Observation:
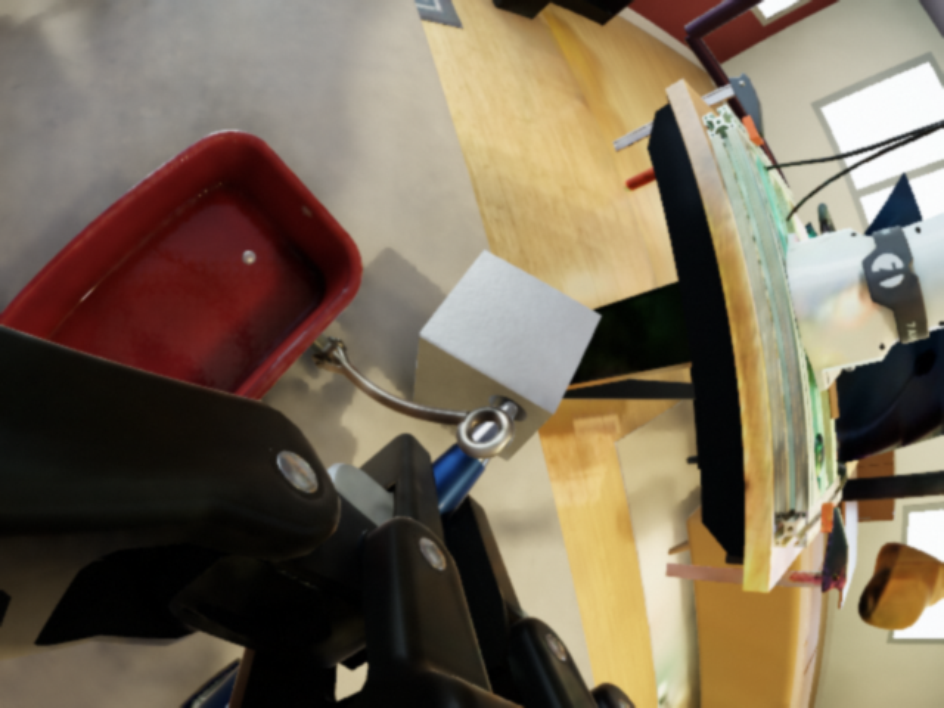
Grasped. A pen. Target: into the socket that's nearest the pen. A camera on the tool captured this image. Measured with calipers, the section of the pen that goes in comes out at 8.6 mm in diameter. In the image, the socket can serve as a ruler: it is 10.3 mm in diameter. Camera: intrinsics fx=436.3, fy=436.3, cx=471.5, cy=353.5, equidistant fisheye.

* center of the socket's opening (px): (507, 408)
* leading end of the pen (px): (512, 405)
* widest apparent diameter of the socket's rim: 43 px
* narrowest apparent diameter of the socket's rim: 18 px
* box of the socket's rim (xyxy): [488, 394, 527, 421]
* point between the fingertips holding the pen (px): (412, 498)
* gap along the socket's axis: 2.4 mm
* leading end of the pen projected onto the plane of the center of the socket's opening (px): (517, 397)

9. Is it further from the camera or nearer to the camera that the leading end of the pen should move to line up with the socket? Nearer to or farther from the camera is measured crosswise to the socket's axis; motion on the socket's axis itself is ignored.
further

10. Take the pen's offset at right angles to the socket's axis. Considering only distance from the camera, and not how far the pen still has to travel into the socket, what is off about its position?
It is too close to the camera

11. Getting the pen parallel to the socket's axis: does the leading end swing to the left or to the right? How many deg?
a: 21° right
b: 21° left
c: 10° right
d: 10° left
d

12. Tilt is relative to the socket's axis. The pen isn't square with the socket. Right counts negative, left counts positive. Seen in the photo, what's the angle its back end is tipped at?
10°

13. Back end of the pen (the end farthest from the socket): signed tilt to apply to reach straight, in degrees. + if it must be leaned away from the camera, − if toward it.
-3°

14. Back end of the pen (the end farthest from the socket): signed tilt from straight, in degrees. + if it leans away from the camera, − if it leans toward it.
3°
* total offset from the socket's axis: 7.9 mm
